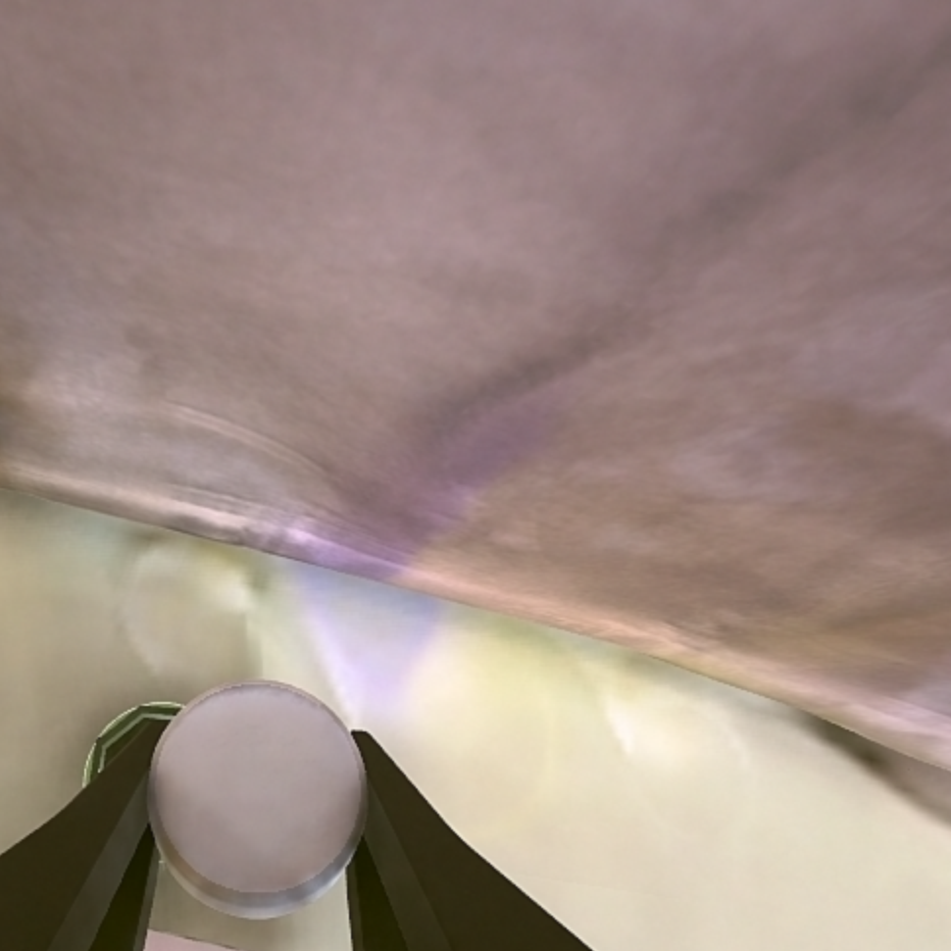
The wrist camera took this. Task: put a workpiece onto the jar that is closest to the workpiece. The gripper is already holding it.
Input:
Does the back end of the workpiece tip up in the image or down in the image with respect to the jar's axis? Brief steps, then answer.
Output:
Bottom at [255, 799]
10 mm back along its center line: [258, 775]
If it were straight, that would be at [265, 797]
The difference has a component of 21.8 px up in the image
At about 7.68 px/mm, that's 21.8 / 7.68 = 2.8 mm
Its back end leans asin(2.8 / 10) = 16° that way, so its bottom points down in the image
Answer: up

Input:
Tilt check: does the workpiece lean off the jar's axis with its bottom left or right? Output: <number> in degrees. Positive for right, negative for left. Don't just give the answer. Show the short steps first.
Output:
Bottom at [255, 799]
10 mm back along its center line: [258, 775]
If it were straight, that would be at [265, 797]
The difference has a component of 6.5 px left
At about 7.14 px/mm, that's 6.5 / 7.14 = 0.9 mm
Its back end leans asin(0.9 / 10) = 5° that way, so its bottom points right
Answer: +5

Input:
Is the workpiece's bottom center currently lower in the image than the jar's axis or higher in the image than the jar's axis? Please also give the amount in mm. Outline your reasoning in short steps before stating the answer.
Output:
Bottom at [255, 799], jar at [159, 776]
Gap along the axis ≈ 21.0 mm
Pushed straight on, it lands at [241, 801]
Its miss has a component of 25.2 px down in the image
Scale that way ≈ 5.85 px/mm
Offset = 25.2 / 5.85 = 4.3 mm
Answer: 4.3 mm lower
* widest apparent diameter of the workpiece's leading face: 218 px
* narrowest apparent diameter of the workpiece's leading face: 209 px
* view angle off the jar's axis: 3°
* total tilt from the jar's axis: 17°
